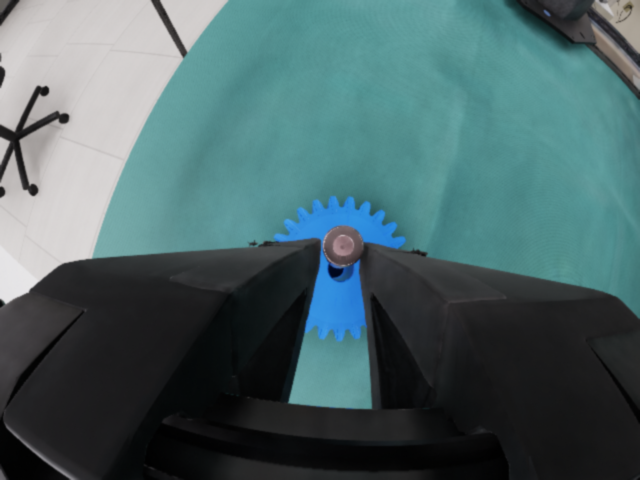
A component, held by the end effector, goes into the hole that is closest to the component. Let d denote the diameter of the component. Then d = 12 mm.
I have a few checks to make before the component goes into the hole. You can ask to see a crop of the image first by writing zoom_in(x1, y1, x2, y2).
zoom_in(290, 220, 390, 320)
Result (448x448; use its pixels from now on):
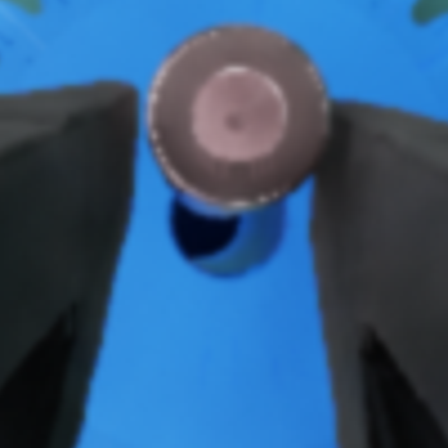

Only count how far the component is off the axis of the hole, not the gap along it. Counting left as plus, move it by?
-3.7 mm

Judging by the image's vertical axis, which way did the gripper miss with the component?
Up

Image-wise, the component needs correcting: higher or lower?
Lower

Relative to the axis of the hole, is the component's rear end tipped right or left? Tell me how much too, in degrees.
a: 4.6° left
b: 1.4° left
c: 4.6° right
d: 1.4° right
a

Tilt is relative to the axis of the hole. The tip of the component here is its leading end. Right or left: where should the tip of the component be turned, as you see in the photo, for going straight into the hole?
left

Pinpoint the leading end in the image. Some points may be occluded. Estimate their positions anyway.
(221, 157)

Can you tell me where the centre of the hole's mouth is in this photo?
(228, 218)

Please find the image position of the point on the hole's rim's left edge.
(172, 218)

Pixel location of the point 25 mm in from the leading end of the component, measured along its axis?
(227, 141)

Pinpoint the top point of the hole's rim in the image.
(228, 161)

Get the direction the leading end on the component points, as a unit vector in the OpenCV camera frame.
[0.04, 0.10, 0.99]

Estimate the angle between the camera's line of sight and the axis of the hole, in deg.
6.3

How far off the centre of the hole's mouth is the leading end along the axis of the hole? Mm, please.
Unclear from nearly end-on: probably 20 to 37 mm. A side view would settle it.

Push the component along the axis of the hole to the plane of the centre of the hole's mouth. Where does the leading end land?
(198, 165)

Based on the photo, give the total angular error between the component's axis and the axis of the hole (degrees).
4.7
